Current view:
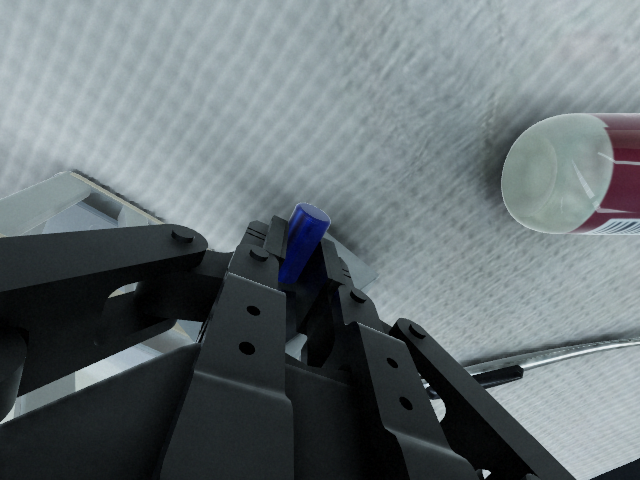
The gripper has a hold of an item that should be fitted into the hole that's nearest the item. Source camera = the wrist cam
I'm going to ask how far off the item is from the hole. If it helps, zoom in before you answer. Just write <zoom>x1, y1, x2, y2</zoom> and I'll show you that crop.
<zoom>220, 190, 370, 340</zoom>
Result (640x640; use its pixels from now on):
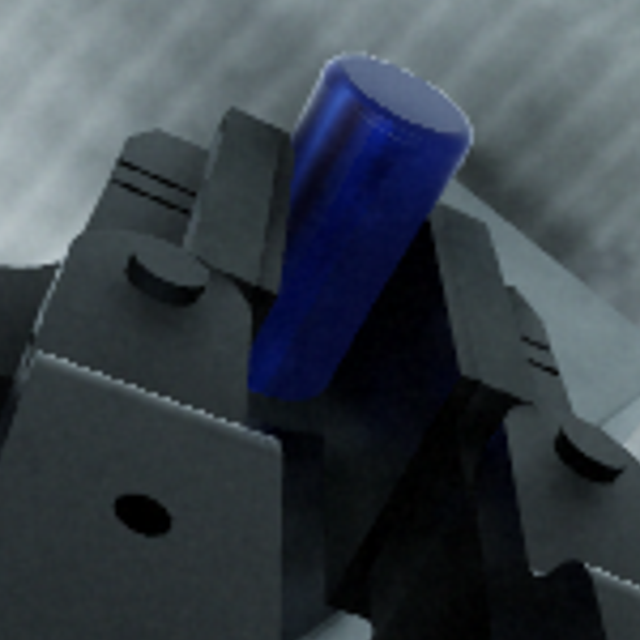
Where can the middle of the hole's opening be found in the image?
(274, 362)
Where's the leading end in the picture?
(262, 352)
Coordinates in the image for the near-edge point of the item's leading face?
(242, 386)
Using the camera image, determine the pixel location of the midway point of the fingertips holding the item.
(311, 280)
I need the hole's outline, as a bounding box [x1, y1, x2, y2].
[182, 297, 362, 433]
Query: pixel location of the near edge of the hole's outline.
(246, 414)
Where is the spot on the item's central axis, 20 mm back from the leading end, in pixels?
(354, 186)
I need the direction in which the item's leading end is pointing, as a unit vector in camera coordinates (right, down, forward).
[-0.47, 0.80, 0.38]
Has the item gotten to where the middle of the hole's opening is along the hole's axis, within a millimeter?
Yes
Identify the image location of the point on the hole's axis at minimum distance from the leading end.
(277, 356)
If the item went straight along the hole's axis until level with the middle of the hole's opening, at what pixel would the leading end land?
(259, 358)
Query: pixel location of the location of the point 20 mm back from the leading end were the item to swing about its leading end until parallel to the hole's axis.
(353, 190)
